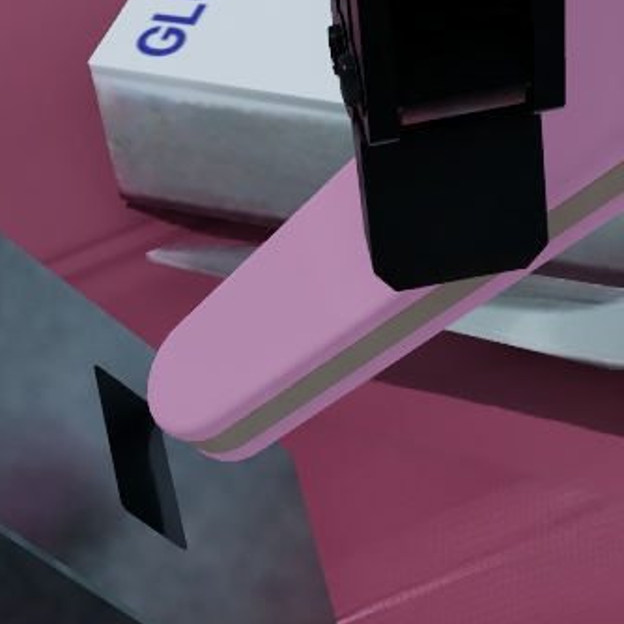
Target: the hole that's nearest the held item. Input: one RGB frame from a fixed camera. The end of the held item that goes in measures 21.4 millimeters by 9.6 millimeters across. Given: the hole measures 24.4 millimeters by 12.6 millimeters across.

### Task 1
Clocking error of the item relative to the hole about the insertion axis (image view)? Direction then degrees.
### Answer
CCW 5 deg
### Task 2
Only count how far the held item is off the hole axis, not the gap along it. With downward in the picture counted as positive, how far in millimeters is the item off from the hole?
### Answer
-1 mm
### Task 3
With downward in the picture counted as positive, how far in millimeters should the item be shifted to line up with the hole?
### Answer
+1 mm
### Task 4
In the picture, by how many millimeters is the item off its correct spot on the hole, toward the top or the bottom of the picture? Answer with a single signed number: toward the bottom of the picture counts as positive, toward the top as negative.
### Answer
-1 mm
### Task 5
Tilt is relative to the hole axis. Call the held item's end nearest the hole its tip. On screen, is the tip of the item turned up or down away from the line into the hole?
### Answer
down
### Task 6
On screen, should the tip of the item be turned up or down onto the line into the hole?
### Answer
up
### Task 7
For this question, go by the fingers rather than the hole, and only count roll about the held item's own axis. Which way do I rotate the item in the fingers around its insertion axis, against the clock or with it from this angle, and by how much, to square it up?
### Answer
With the clock, 17°
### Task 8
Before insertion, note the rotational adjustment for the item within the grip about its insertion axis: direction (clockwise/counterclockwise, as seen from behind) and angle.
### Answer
Clockwise, 17°
